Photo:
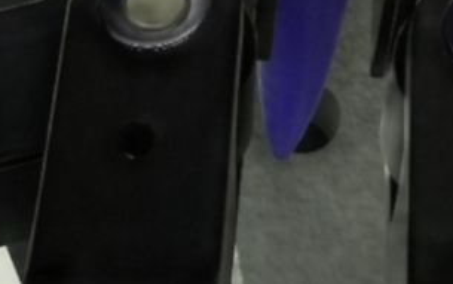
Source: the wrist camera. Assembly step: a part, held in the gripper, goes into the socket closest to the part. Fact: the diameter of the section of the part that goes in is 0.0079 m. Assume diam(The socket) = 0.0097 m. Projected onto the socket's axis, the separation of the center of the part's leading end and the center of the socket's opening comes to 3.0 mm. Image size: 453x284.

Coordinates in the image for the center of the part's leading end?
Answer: [281, 151]

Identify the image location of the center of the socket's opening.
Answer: [302, 116]

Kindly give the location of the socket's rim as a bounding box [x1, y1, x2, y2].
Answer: [264, 79, 340, 153]

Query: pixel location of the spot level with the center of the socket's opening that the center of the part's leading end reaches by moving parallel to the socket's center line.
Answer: [280, 158]

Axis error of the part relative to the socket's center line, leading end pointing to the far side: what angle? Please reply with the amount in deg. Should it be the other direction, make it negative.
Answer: -14

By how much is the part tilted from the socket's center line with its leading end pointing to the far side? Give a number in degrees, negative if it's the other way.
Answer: -14

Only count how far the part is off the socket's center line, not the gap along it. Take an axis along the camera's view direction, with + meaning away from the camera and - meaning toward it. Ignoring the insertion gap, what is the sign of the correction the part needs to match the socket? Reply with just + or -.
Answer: +

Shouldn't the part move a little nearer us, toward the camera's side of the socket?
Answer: No
